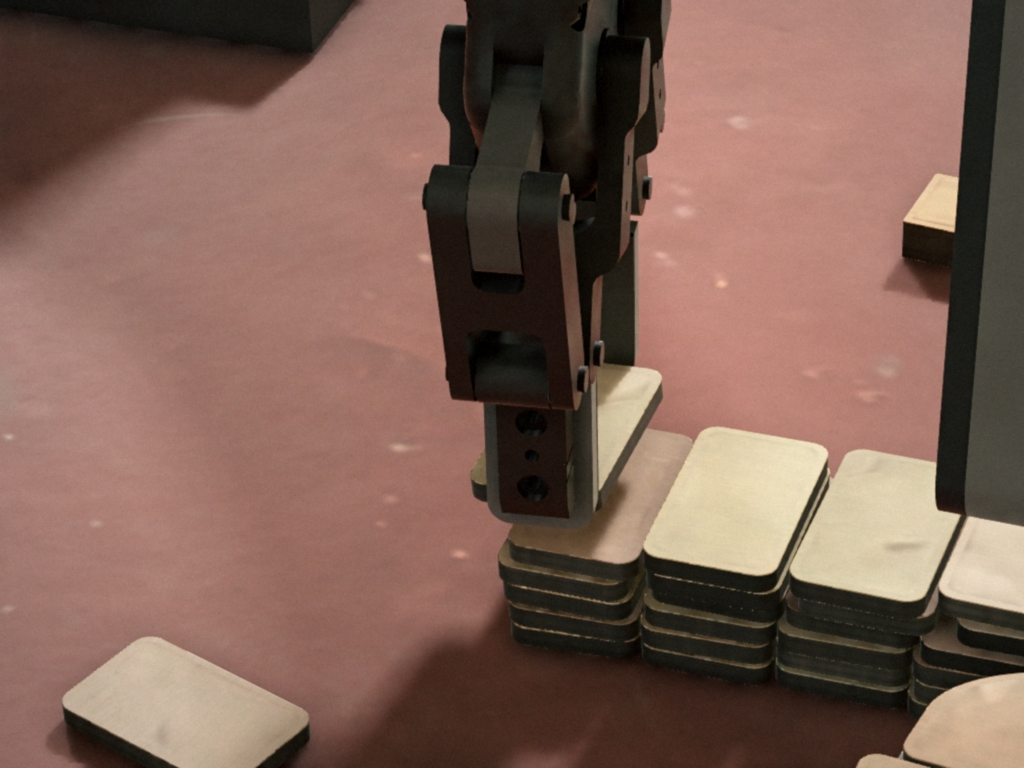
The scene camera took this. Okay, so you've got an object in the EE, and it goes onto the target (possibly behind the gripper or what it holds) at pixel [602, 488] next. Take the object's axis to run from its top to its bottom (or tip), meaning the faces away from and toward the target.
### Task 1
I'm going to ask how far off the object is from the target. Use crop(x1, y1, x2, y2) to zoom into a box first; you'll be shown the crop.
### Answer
crop(370, 270, 800, 700)
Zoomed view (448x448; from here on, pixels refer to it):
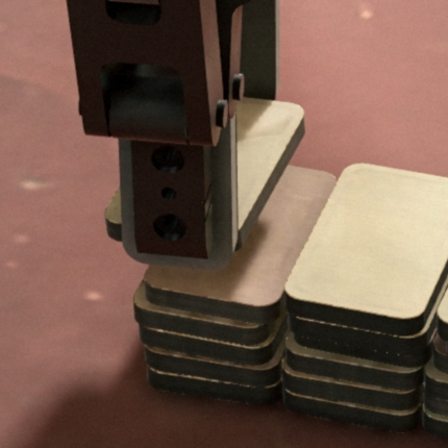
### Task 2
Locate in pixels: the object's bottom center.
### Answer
(207, 180)
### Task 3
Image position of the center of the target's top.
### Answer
(242, 227)
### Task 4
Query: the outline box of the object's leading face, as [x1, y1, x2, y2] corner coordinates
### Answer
[100, 107, 311, 258]
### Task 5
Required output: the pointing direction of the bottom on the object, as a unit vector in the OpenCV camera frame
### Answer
[0.10, 0.82, 0.56]
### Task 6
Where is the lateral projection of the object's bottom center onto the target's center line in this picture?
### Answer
(241, 181)
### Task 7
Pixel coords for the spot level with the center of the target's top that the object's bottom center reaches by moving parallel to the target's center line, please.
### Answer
(209, 227)
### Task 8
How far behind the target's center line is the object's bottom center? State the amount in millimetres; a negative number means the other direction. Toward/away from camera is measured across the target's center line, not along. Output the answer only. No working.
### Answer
1
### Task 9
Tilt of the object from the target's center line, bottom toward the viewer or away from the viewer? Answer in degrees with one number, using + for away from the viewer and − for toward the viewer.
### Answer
-0.8
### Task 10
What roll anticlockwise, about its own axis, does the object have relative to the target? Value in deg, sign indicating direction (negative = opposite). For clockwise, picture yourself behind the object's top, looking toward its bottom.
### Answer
-1.2
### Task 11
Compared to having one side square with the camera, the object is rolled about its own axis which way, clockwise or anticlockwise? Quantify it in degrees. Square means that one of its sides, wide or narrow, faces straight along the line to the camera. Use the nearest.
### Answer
Clockwise, 23.0°
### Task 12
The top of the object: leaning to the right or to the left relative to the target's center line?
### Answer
Left
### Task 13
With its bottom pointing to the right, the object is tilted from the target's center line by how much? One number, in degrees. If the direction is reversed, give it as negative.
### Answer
3.7
